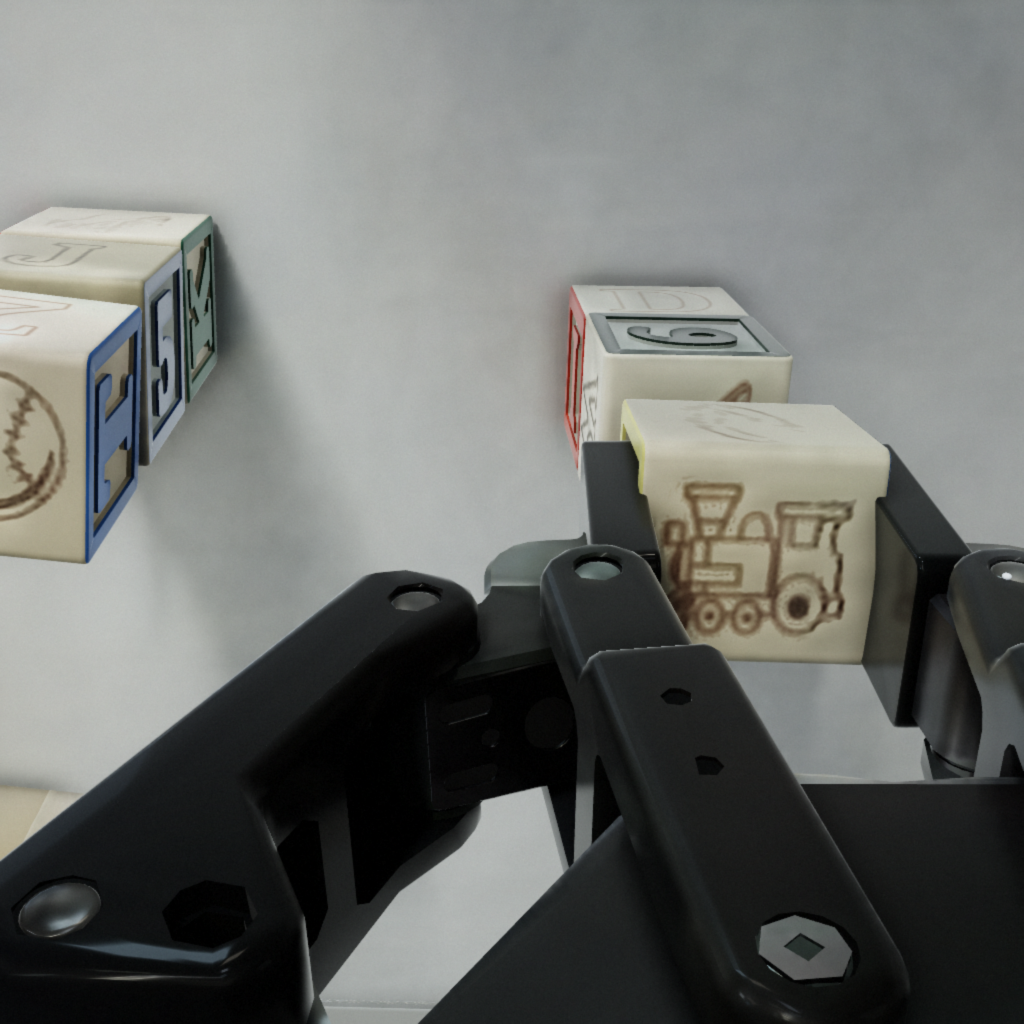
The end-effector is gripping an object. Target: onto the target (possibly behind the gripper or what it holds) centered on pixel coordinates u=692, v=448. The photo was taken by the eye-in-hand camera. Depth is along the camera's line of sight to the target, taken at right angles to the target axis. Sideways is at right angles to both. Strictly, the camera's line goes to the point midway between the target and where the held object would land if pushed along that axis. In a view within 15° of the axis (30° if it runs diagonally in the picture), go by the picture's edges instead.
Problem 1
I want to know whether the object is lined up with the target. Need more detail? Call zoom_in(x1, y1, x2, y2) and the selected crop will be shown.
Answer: zoom_in(460, 200, 870, 610)
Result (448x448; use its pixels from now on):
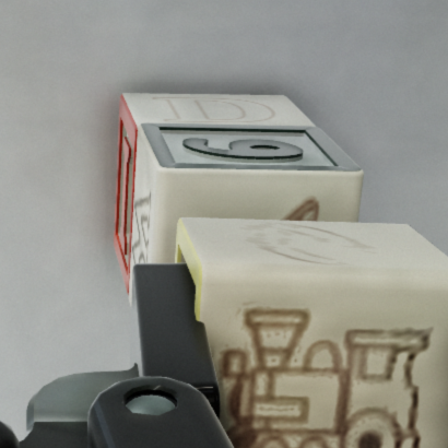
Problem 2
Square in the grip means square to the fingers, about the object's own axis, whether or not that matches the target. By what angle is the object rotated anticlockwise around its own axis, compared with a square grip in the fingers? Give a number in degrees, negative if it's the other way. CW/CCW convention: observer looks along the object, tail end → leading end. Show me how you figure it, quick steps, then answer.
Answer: Across its leading end, its midline runs from [171, 319] to [396, 326]
Square in the fingers, that would run from [170, 322] to [396, 323]
So it's rolled about 2° clockwise
Answer: -2
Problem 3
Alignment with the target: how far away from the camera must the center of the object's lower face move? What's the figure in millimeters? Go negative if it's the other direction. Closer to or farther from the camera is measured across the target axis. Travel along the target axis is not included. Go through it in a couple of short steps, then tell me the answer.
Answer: Leading end at [283, 323], target at [254, 271]
Gap along the axis ≈ 20.2 mm
Pushed straight on, it lands at [255, 272]
Its miss has a component of 2.1 px further from the camera
Scale that way ≈ 6.34 px/mm
Offset = 2.1 / 6.34 = 0.3 mm
Answer: -0.3
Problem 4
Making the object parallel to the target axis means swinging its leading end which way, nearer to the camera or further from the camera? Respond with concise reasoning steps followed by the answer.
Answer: If it were straight, the object would be seen about 24° from end-on
It's seen about 18° from end-on
Its tail end leans 24 - 18 = 6° nearer to the camera, so its leading end points further from the camera
Answer: nearer
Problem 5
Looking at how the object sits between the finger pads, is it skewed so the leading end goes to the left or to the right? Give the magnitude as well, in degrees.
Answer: 0°
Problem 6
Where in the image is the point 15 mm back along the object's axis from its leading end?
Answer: [303, 356]
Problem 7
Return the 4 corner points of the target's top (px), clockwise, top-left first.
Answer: [158, 167], [367, 171], [343, 369], [146, 366]
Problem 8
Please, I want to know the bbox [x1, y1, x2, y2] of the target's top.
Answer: [146, 167, 367, 369]
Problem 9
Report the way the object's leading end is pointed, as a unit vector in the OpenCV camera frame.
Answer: [0.00, -0.28, 0.96]
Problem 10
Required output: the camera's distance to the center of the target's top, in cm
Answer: 20.0 cm
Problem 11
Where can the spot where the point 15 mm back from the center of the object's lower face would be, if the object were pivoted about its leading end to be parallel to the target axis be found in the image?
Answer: [308, 367]
